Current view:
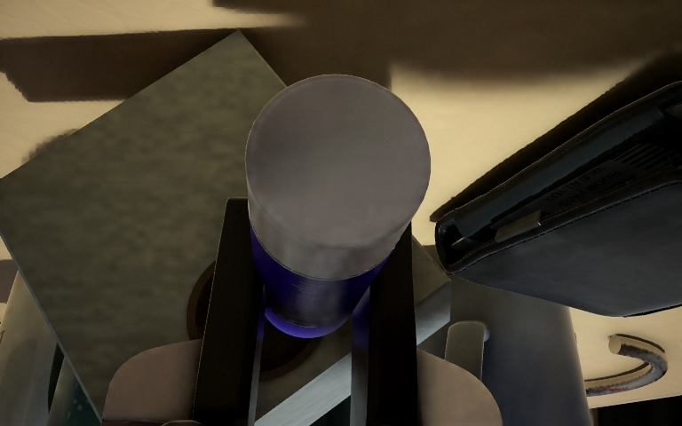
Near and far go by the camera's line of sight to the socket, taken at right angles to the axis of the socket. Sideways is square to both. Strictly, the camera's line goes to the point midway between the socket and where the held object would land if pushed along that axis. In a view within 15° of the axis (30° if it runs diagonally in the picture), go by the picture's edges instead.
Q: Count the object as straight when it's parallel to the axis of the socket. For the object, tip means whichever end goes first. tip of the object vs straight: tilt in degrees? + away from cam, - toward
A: +13°
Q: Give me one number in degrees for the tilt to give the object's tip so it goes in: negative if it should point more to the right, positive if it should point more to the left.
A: -6°
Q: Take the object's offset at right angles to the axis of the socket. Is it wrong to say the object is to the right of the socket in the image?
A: No
